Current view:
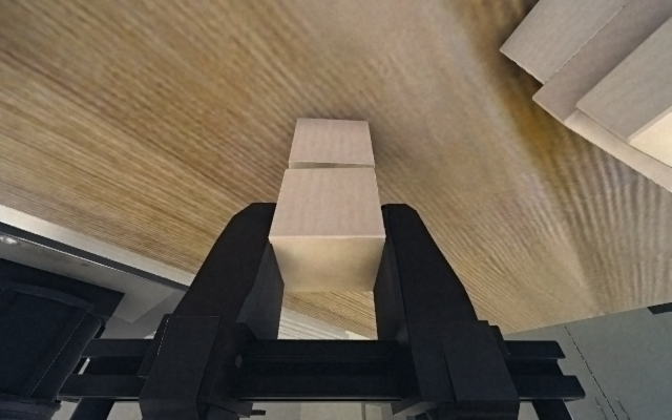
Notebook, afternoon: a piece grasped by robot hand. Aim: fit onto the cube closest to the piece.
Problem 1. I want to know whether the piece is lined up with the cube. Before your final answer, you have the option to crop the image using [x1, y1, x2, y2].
[240, 110, 450, 320]
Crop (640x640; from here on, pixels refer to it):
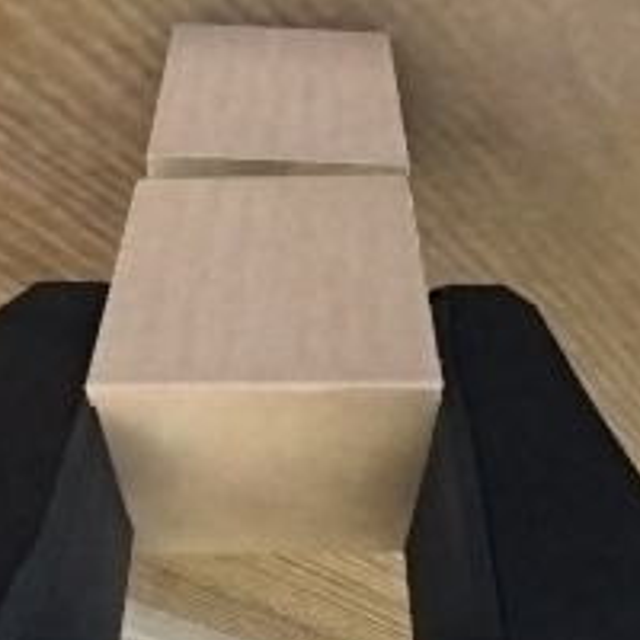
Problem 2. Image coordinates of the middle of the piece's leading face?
[276, 270]
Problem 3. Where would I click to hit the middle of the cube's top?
[275, 256]
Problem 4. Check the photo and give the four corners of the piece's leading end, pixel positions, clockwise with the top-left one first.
[136, 174], [407, 170], [388, 346], [171, 349]
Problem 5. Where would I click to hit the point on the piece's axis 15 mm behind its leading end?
[273, 367]
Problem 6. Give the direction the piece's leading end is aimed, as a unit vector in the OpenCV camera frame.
[0.00, -0.73, 0.69]
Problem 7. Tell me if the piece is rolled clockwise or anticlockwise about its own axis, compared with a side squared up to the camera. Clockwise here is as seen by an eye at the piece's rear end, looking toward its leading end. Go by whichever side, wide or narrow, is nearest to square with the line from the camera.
Anticlockwise
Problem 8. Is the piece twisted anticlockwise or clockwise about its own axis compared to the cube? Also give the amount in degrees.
3.6° anticlockwise
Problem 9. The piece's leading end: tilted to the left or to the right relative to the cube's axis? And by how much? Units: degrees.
0.5° left
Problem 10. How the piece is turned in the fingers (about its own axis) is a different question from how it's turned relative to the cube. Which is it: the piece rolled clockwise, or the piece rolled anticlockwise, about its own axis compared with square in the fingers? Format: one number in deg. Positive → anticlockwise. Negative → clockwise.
+2.3
